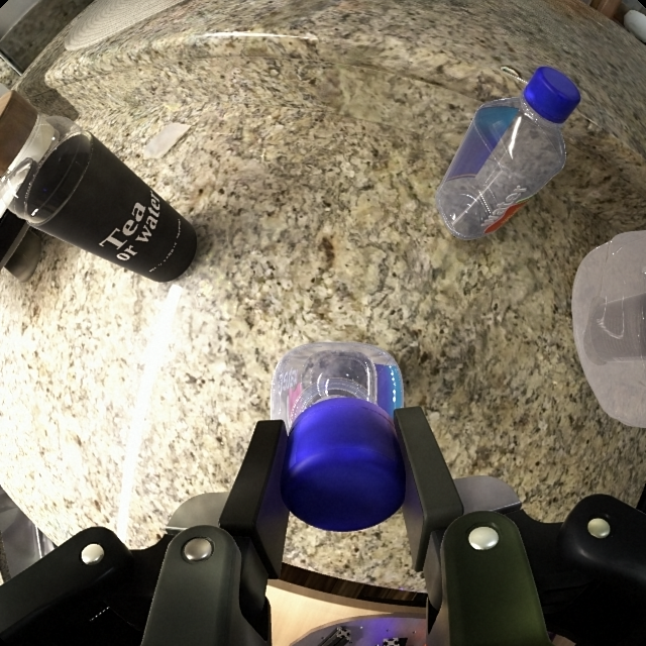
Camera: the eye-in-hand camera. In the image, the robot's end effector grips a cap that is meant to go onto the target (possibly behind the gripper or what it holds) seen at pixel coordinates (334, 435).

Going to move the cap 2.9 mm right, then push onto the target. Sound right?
Not yet. That move goes the wrong way. Tilt the cap's back end 23 deg up in the image, pivoting on its leading end. Move the cap 2.9 mm left. Then guide it straight on.

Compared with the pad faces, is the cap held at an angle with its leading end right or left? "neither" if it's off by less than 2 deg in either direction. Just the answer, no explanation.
neither

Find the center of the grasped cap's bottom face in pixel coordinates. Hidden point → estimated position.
[343, 443]

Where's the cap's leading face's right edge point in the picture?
[397, 441]

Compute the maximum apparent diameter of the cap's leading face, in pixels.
110

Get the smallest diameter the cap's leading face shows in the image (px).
84

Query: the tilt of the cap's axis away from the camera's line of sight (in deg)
39

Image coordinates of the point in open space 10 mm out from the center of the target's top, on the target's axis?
[332, 443]

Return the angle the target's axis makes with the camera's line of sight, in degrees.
14

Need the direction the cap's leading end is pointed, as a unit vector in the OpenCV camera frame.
[0.03, -0.28, 0.96]

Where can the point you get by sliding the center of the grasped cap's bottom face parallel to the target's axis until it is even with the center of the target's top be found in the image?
[343, 436]

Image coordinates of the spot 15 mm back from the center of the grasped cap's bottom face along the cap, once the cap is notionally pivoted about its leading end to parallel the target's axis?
[342, 460]

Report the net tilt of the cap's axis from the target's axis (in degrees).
23
